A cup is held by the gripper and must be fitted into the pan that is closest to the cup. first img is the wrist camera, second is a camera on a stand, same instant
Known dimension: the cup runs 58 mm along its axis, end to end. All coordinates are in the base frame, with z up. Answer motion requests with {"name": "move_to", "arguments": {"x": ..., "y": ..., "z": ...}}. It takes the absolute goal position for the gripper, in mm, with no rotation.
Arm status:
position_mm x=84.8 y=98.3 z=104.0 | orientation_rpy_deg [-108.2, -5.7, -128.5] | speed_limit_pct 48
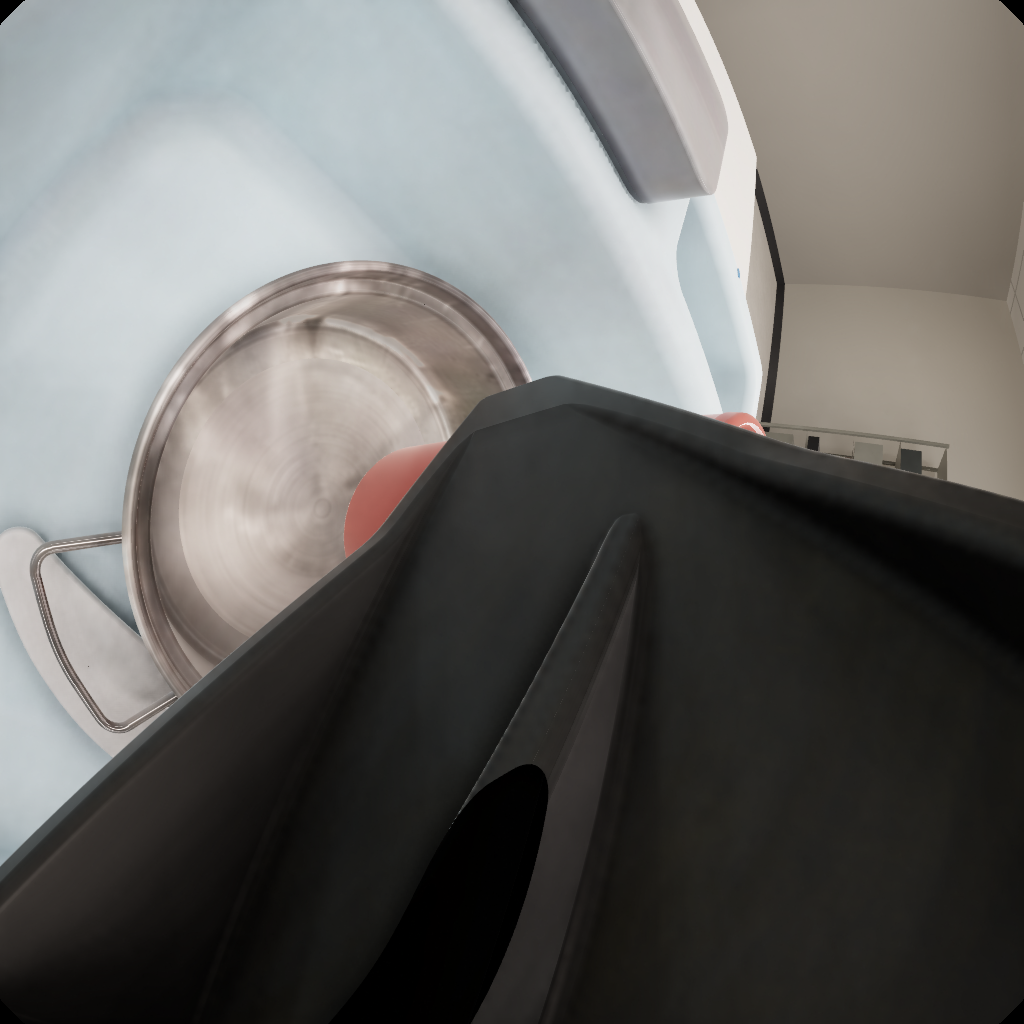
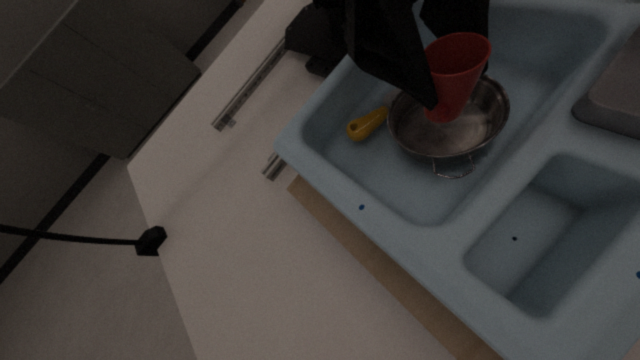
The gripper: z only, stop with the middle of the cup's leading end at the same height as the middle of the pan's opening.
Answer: {"name": "move_to", "arguments": {"x": 84.8, "y": 98.3, "z": 101.1}}
